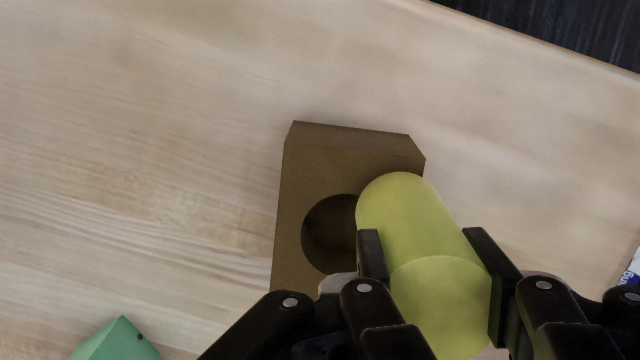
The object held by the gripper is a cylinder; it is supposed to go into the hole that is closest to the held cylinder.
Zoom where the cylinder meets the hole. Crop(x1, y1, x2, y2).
crop(240, 20, 580, 360)
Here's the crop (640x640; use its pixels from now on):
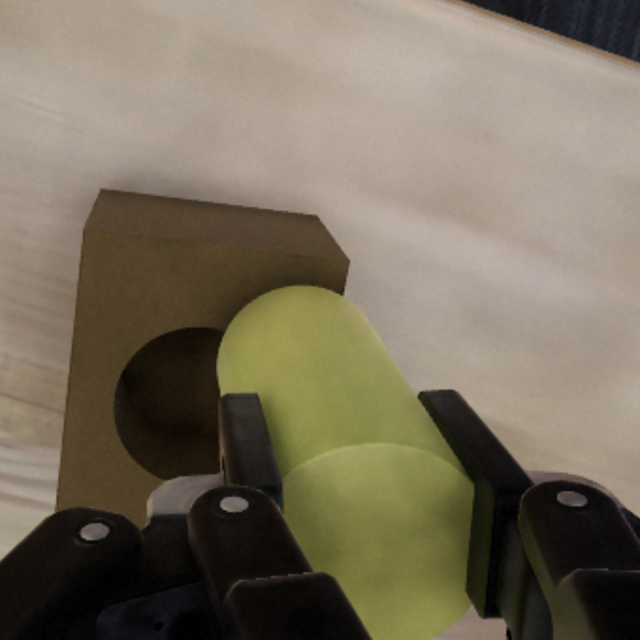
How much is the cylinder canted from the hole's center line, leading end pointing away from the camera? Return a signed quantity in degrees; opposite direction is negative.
-1
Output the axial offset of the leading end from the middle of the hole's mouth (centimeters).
0.33 cm
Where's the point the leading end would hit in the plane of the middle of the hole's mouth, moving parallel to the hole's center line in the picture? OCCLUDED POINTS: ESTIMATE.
(295, 359)
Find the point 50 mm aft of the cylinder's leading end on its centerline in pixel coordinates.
(336, 470)
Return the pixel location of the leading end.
(297, 364)
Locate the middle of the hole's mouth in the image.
(198, 409)
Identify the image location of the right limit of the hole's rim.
(285, 393)
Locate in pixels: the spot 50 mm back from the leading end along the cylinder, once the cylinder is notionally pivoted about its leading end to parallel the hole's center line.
(333, 466)
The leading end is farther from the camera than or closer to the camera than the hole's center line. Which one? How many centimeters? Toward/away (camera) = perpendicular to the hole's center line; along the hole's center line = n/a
Closer, 0.82 cm
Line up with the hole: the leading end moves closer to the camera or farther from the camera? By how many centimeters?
Farther, 0.82 cm
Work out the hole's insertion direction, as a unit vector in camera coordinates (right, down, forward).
[0.03, -0.30, 0.95]
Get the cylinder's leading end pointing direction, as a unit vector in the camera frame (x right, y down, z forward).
[0.02, -0.31, 0.95]
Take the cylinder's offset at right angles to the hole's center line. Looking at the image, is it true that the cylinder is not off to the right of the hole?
No
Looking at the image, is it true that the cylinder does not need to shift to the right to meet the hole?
Yes
